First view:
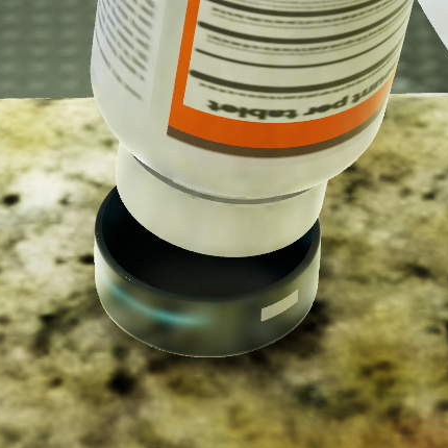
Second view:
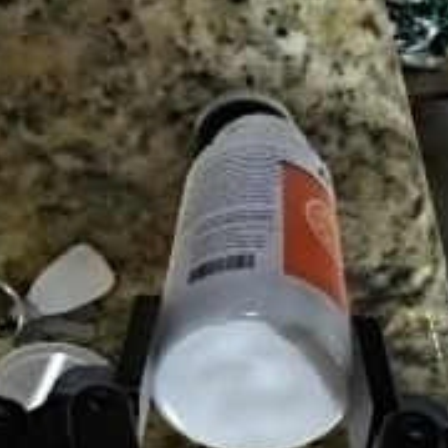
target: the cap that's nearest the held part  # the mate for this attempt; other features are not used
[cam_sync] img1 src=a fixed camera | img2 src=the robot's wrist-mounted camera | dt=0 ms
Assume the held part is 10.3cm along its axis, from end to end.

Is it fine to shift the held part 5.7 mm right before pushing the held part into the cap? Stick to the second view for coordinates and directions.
Not yet. That move goes the wrong way. Swing the held part's rear end 7° toward the camera, pivoting on its leading end. Shift the held part 5.7 mm left. Then slide it straight in.
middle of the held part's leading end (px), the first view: (219, 182)
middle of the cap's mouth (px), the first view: (207, 225)
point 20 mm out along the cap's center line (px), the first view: (209, 136)
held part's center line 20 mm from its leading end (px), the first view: (235, 96)
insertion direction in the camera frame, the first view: [-0.02, 0.75, 0.66]
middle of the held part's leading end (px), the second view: (260, 157)
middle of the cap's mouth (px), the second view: (245, 150)
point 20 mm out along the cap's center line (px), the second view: (244, 174)
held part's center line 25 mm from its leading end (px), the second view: (259, 198)
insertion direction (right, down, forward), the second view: [-0.01, -0.37, 0.93]
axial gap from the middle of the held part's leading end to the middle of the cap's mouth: 5.3 mm
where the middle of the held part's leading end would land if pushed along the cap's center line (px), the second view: (260, 151)
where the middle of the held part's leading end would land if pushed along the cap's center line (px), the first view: (219, 205)

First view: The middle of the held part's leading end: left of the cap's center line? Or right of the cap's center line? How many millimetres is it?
1.9 mm right

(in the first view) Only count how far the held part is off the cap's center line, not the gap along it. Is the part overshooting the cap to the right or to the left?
right
